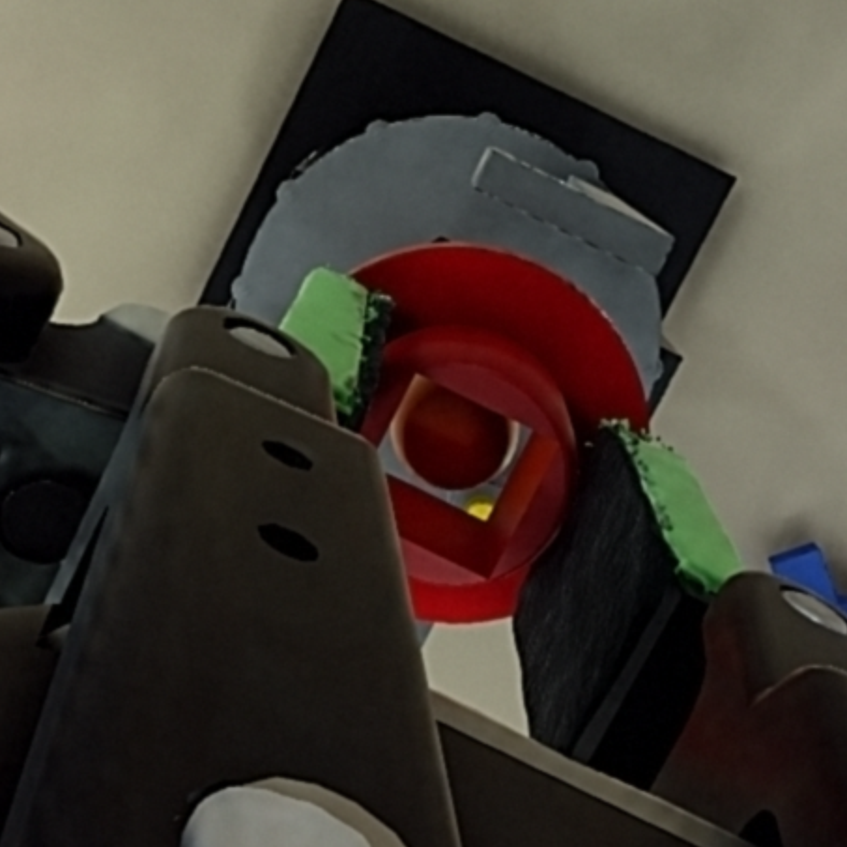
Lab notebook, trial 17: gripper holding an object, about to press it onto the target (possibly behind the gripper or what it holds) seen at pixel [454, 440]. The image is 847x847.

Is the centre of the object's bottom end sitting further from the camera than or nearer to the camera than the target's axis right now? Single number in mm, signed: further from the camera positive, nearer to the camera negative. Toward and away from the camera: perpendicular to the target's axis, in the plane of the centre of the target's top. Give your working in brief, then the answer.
Leading end at (453, 428), target at (454, 440)
Gap along the axis ≈ 0.7 mm
Pushed straight on, it lands at (453, 426)
Its miss has a component of 14.0 px nearer to the camera
Scale that way ≈ 9.19 px/mm
Offset = 14.0 / 9.19 = 1.5 mm
Answer: -1.5

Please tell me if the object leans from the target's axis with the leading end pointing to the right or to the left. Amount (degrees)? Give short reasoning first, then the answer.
Leading end at (453, 428)
10 mm back along its center line: (453, 457)
If it were straight, that would be at (456, 456)
The difference has a component of 3.1 px to the left
At about 10.19 px/mm, that's 3.1 / 10.19 = 0.3 mm
Its tail end leans asin(0.3 / 10) = 2° that way, so its leading end points to the right
Answer: right, 2°

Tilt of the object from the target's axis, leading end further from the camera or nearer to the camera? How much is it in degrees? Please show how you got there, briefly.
Leading end at (453, 428)
10 mm back along its center line: (453, 457)
If it were straight, that would be at (456, 456)
The difference has a component of 1.2 px further from the camera
At about 9.92 px/mm, that's 1.2 / 9.92 = 0.1 mm
Its tail end leans asin(0.1 / 10) = 1° that way, so its leading end points nearer to the camera
Answer: nearer, 1°
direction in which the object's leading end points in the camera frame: [0.06, -0.12, 0.99]
